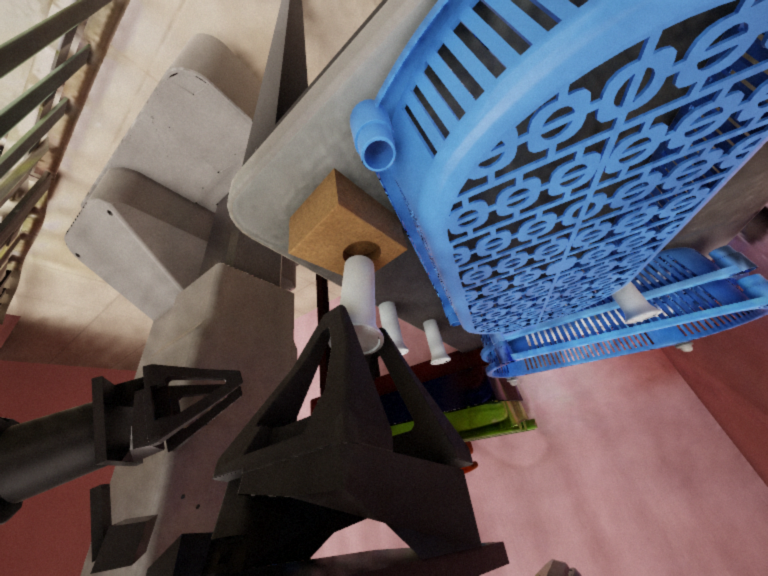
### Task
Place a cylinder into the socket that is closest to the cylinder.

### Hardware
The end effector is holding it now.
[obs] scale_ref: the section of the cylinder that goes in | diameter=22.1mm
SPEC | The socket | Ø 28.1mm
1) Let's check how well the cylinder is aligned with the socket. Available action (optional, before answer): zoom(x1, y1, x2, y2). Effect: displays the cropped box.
zoom(260, 220, 420, 380)
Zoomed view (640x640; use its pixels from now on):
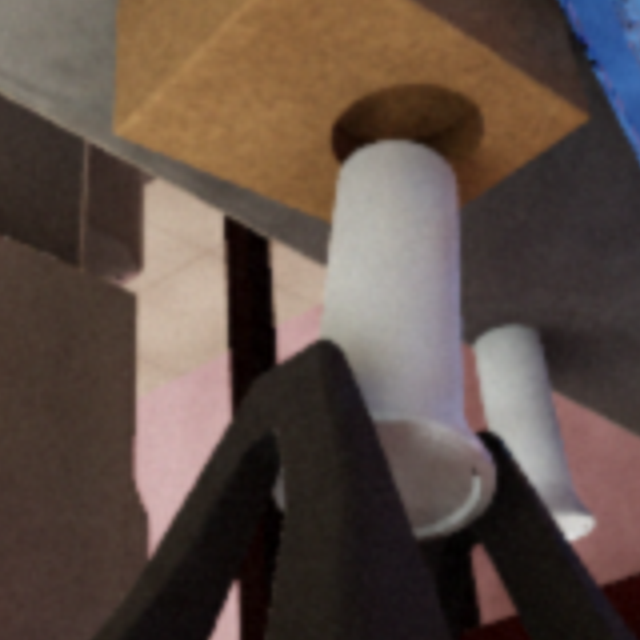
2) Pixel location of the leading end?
(397, 186)
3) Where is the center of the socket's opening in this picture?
(408, 137)
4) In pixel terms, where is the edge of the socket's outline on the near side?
(400, 84)
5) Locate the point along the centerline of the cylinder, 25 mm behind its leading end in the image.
(393, 281)
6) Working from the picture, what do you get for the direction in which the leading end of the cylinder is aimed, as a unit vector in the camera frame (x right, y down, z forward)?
[-0.04, -0.70, 0.72]
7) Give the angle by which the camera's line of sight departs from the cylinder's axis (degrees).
39
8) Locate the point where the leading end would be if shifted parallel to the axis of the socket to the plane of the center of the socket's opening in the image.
(394, 166)
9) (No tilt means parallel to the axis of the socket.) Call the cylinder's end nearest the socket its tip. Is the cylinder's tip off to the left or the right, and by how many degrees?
The right, 7°
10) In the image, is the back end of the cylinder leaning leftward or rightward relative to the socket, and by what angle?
Leftward, 7°
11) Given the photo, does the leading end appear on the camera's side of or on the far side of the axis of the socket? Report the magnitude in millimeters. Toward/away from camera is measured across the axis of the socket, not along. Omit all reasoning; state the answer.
8.0 mm to the far side
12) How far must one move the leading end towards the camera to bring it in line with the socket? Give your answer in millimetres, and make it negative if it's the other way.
8.0
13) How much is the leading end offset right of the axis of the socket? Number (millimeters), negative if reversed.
-3.4
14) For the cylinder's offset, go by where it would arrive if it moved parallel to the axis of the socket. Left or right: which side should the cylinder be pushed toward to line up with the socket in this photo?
right
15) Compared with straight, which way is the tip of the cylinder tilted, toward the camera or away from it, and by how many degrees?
Away from the camera, 15°
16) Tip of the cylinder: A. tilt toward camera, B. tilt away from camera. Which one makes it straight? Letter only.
A
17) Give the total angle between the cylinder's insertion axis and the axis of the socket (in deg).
16
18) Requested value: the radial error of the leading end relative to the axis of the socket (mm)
8.7
